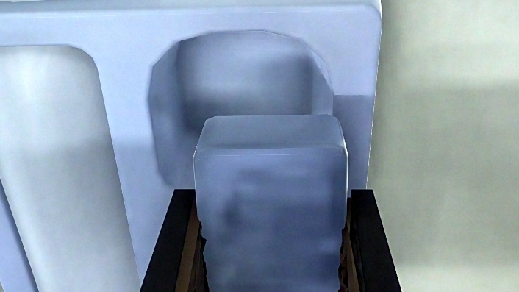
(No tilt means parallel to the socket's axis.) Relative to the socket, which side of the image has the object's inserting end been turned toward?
Right
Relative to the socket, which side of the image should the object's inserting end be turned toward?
Left
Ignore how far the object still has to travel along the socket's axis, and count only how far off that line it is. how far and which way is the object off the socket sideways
6.8 mm right
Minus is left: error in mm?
6.8 mm
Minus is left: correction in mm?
-6.8 mm
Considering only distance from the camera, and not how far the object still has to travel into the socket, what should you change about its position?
Move it closer to the camera
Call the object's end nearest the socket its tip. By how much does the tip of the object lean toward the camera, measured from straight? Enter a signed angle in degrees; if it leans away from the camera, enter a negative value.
-11.3°
